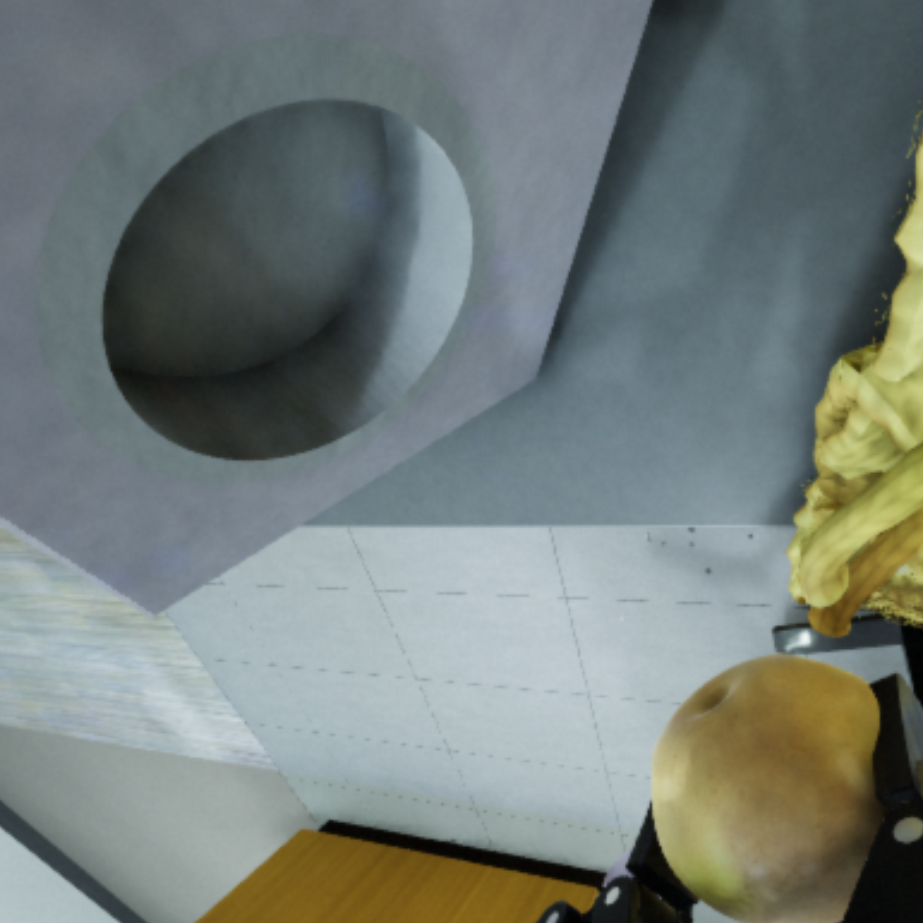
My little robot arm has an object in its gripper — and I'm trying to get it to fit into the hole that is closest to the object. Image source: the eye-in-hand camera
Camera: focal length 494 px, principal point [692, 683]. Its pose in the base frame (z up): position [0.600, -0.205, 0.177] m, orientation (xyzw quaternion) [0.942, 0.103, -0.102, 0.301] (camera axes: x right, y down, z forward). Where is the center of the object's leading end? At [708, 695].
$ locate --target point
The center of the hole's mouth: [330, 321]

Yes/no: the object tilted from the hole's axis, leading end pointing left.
No
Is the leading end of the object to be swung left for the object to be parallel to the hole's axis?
Yes
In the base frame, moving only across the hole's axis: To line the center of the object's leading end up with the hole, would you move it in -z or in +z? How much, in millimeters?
+z, 7.4 mm
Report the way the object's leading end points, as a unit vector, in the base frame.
[-0.74, 0.67, -0.06]
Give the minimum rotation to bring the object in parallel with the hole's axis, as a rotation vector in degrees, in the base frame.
[2, 3, 5]
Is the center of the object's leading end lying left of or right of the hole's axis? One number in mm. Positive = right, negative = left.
+1.0
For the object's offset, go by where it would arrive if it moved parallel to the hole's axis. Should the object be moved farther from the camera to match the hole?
No
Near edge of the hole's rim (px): [170, 162]
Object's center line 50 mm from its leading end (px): [819, 836]
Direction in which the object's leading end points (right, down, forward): [-0.60, -0.76, -0.26]
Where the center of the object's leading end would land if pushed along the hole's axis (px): [357, 340]
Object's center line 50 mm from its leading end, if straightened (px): [834, 823]
